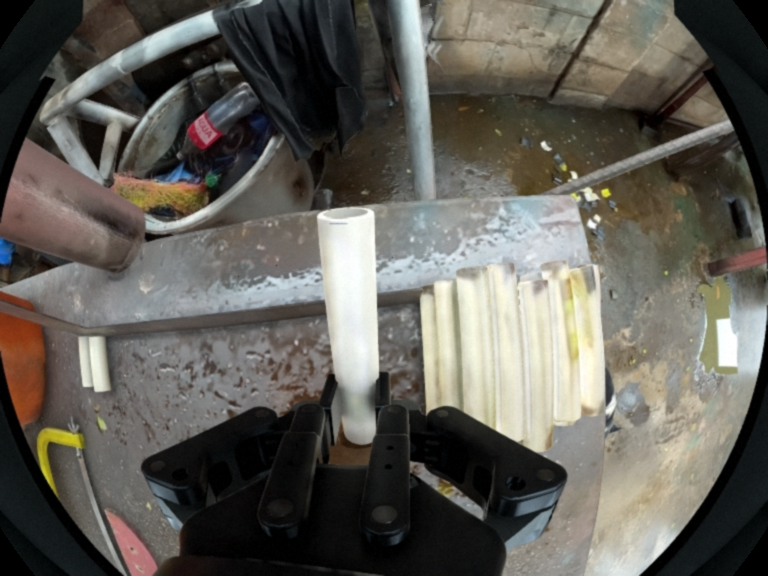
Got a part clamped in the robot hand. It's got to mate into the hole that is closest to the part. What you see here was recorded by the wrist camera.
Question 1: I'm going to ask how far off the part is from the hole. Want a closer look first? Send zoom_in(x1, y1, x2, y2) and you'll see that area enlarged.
zoom_in(260, 290, 470, 500)
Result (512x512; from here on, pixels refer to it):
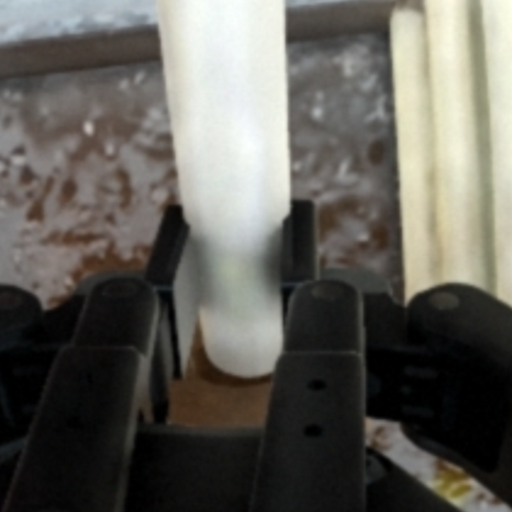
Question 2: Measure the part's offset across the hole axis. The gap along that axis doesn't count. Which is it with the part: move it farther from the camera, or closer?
Move it farther from the camera, 5.4 mm.
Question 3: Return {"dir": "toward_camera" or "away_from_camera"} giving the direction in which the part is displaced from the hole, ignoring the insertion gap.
{"dir": "toward_camera"}
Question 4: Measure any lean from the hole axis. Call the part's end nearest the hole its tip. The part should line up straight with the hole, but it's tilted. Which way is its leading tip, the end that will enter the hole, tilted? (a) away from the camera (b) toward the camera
a
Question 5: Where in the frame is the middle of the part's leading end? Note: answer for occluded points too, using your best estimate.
[249, 342]
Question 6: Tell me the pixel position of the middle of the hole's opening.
[243, 358]
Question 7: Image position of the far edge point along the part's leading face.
[246, 309]
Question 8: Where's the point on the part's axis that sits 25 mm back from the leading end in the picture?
[243, 274]
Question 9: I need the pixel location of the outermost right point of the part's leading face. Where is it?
[295, 338]
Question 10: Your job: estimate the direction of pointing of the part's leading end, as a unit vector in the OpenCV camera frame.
[0.02, 0.90, 0.43]
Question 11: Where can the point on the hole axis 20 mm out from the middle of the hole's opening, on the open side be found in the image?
[237, 290]
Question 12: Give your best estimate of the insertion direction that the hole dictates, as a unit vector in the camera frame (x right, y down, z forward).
[0.06, 1.00, 0.07]
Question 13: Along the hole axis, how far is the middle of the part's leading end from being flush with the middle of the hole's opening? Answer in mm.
7.8 mm
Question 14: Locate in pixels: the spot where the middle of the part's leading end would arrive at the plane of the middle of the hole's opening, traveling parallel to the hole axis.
[252, 368]
